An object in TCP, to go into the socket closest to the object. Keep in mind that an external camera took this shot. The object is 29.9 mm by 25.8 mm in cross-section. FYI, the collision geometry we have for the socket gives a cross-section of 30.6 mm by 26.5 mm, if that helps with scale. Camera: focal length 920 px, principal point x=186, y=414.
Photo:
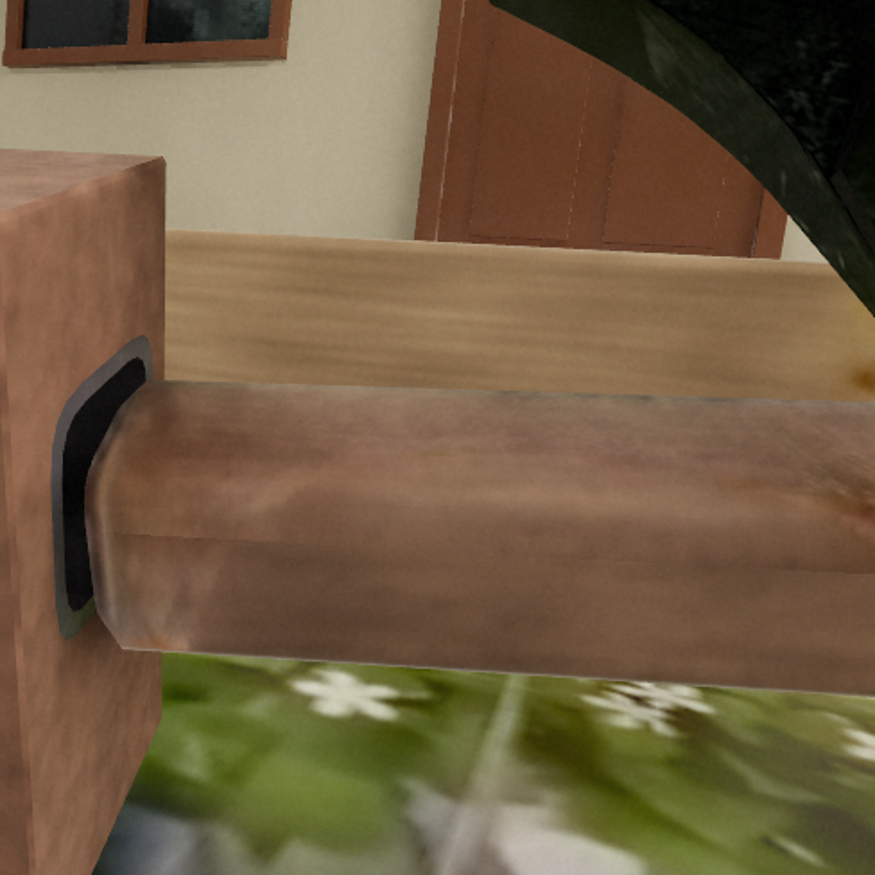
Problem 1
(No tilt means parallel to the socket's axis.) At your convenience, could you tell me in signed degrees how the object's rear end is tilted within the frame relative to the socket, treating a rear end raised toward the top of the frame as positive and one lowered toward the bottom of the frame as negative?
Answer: +5.9°

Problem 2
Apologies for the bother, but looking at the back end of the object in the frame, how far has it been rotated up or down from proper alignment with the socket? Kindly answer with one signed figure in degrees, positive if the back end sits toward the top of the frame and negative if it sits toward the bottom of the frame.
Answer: +5.9°

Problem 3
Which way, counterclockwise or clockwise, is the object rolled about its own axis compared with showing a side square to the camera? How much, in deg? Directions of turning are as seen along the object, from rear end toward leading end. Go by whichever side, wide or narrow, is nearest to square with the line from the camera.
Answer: counterclockwise, 32.6 degrees

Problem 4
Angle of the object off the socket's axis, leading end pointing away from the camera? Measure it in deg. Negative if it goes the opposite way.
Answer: -3.8

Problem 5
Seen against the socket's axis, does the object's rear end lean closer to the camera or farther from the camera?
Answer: farther

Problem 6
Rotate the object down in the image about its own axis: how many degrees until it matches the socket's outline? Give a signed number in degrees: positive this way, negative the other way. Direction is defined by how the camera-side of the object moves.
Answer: -5.3

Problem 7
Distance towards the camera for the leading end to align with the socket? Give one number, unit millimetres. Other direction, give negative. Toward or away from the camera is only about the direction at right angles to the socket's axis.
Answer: -2.3

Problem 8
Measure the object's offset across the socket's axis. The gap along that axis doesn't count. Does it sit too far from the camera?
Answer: No.
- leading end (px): x=114, y=506
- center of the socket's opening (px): x=110, y=477
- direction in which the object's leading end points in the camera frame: [-0.99, -0.02, 0.17]
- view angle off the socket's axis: 71.7 degrees
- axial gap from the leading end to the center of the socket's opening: 1.8 mm
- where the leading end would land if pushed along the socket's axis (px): x=100, y=504
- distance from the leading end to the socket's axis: 4.2 mm
